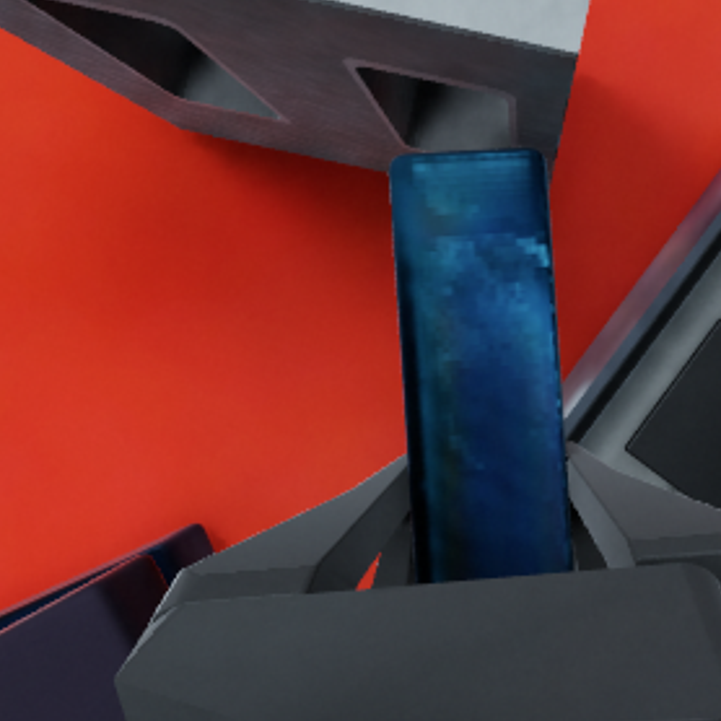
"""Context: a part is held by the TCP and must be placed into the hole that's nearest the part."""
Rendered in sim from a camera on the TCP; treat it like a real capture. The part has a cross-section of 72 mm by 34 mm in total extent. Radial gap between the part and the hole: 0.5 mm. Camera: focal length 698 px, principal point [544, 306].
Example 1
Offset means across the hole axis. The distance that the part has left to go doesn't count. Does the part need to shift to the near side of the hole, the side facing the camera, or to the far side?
far
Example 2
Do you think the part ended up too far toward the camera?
Yes
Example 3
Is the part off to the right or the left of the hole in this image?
The right
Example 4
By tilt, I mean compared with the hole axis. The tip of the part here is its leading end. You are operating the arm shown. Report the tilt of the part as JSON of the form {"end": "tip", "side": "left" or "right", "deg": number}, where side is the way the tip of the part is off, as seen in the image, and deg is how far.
{"end": "tip", "side": "left", "deg": 15}
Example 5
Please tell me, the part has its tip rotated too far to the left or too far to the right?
Too far to the left.
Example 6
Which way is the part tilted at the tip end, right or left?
Left
